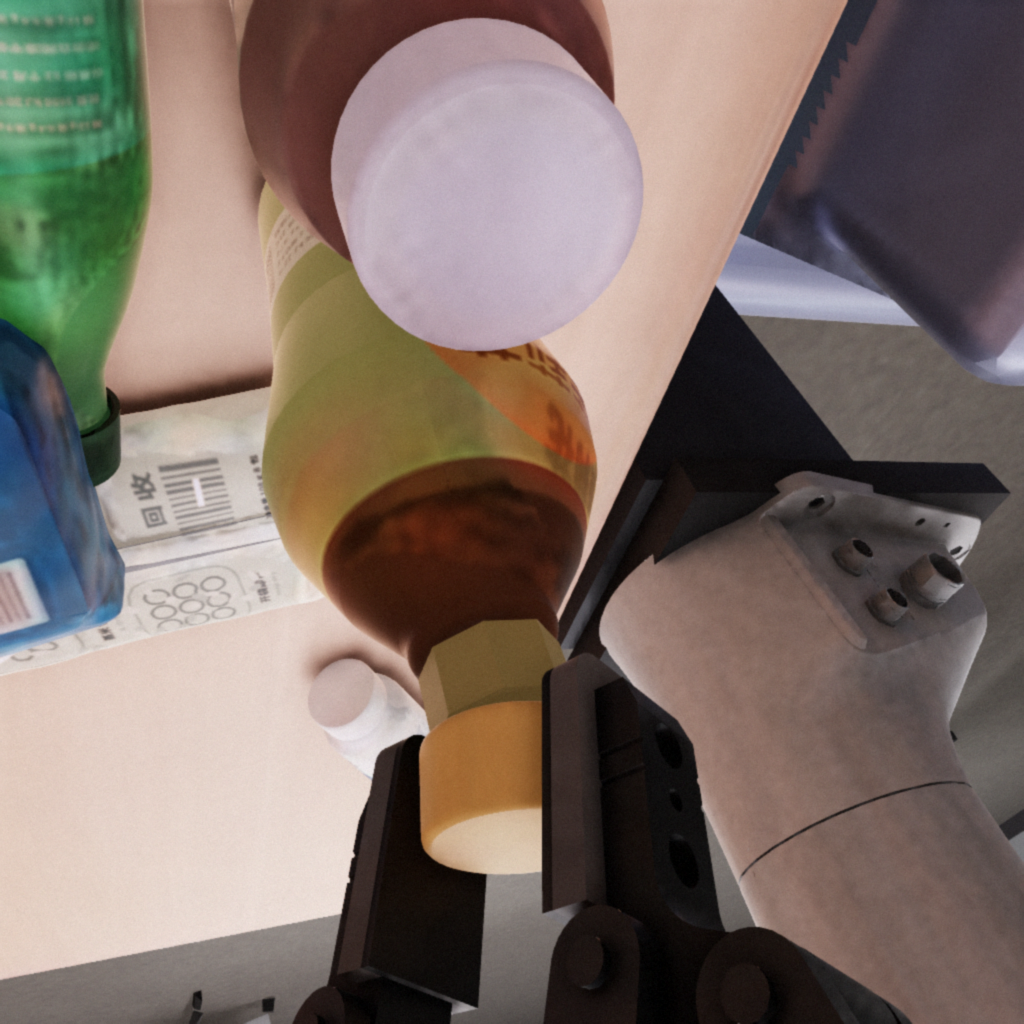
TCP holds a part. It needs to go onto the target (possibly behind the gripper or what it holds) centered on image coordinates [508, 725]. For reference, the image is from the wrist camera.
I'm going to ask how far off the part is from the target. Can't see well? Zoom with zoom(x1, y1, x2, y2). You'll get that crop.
zoom(340, 590, 670, 920)
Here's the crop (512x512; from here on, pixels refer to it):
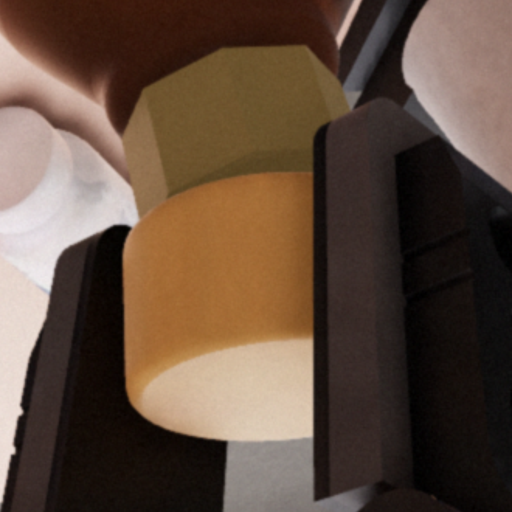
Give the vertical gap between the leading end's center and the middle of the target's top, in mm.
3.4 mm
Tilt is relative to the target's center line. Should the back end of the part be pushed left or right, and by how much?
Right, 11°
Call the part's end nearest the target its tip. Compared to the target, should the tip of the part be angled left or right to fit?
Left.
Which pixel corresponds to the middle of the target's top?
(261, 210)
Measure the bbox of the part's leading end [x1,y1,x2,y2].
[123, 166, 414, 297]
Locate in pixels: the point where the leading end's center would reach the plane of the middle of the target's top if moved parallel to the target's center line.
(261, 208)
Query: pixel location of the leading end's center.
(270, 237)
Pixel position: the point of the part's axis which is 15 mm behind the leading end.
(280, 381)
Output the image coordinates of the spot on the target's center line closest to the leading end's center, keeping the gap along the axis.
(269, 239)
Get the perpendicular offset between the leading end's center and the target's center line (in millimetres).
0.3 mm
